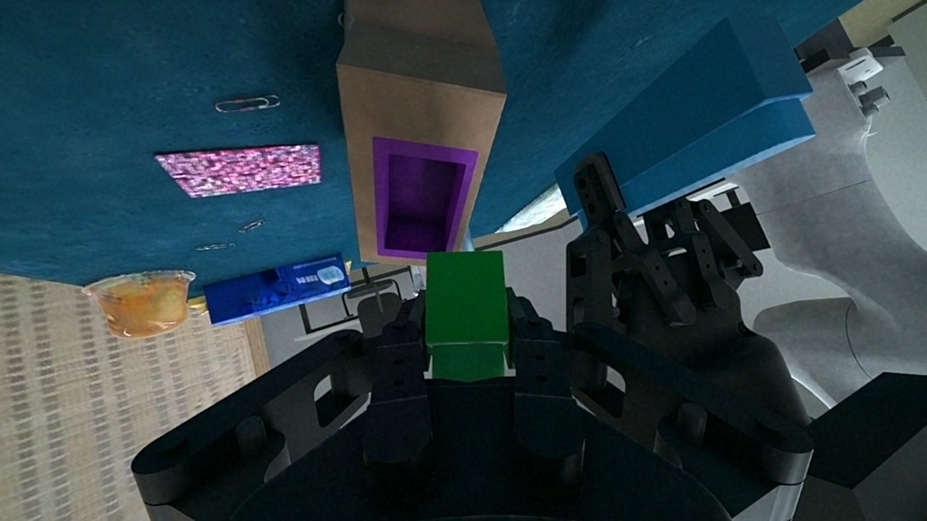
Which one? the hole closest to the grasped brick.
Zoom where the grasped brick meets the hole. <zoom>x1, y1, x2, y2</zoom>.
<zoom>260, 60, 640, 440</zoom>
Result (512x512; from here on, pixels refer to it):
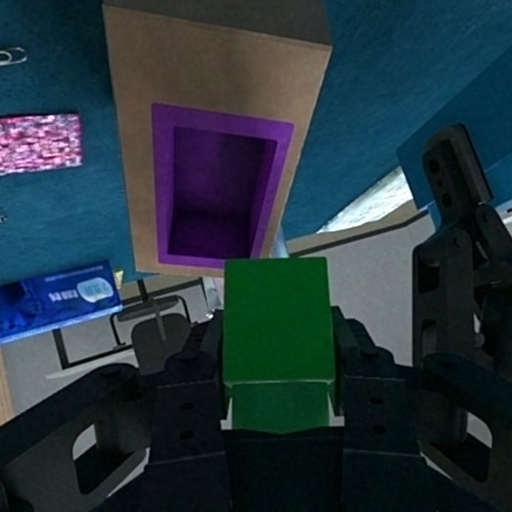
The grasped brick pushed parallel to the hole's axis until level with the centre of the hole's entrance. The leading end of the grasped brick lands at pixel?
(273, 227)
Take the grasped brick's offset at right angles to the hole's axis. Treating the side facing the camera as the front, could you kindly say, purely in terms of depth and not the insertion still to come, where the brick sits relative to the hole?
Behind it
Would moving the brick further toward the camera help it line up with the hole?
Yes
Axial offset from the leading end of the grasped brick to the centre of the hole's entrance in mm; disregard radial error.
29.0 mm
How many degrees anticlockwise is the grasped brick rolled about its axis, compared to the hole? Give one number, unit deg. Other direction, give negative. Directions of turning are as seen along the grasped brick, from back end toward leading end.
+12
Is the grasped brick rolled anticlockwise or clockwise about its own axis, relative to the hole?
anticlockwise
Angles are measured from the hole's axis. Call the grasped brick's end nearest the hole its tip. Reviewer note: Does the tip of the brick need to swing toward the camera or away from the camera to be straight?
The tip needs to swing 16° away from the camera.
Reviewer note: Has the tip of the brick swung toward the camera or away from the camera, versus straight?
The tip has swung 16° toward the camera.
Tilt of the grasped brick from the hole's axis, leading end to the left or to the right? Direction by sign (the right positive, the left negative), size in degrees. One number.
-1
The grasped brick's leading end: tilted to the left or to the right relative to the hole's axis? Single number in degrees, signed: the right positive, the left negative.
-1
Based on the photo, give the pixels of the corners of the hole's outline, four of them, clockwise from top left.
(164, 124), (278, 140), (249, 261), (166, 254)
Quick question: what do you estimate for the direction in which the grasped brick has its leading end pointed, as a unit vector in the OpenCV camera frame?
[-0.03, -0.94, 0.33]
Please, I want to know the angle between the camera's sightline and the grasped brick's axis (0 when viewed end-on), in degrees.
73°
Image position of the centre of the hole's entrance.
(214, 205)
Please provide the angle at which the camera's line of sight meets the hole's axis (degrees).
47°
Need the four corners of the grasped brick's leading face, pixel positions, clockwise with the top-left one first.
(223, 259), (327, 256), (312, 307), (240, 309)
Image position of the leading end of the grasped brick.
(276, 287)
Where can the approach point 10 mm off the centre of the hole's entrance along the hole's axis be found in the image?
(213, 225)
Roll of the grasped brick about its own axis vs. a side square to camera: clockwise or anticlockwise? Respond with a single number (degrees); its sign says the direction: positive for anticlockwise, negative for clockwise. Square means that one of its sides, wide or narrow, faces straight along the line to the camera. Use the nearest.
0
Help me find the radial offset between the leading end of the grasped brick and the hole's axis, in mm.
26.0 mm
